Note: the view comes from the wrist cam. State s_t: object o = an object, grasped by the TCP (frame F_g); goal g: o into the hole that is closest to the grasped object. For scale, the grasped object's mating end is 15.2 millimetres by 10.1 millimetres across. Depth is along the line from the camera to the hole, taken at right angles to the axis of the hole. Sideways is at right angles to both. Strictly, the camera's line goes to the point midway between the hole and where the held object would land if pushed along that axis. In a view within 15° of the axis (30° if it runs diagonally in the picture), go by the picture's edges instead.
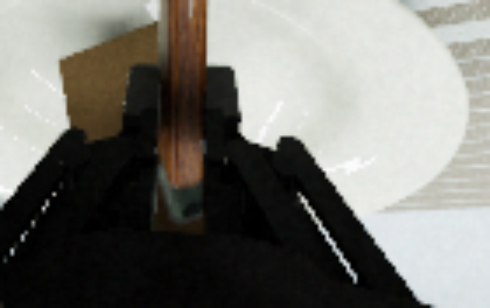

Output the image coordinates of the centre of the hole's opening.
[184, 186]
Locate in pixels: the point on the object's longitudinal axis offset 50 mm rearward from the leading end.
[182, 26]
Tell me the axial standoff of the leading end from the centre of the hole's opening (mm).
4.1 mm
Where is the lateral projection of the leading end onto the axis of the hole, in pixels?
[181, 179]
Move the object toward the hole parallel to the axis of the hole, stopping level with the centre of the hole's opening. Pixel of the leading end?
[183, 176]
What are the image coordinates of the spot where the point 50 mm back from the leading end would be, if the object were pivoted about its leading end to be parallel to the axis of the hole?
[133, 74]
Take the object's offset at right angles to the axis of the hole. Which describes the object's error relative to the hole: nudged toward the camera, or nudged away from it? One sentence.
It's nudged away from the camera.
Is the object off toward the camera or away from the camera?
away from the camera
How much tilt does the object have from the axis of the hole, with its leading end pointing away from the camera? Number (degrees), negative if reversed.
-9
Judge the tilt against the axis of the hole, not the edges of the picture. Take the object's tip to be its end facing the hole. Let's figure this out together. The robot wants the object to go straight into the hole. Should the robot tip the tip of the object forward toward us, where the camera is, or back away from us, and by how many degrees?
Back away from us, 9 degrees.
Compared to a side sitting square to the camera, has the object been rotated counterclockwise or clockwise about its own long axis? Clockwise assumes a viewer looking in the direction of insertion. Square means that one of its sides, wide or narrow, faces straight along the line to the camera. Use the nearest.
counterclockwise
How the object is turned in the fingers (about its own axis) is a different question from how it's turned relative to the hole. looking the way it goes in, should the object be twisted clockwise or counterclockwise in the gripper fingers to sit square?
clockwise
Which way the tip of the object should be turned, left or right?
It should be turned to the right.
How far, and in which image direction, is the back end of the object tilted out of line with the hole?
18° to the right
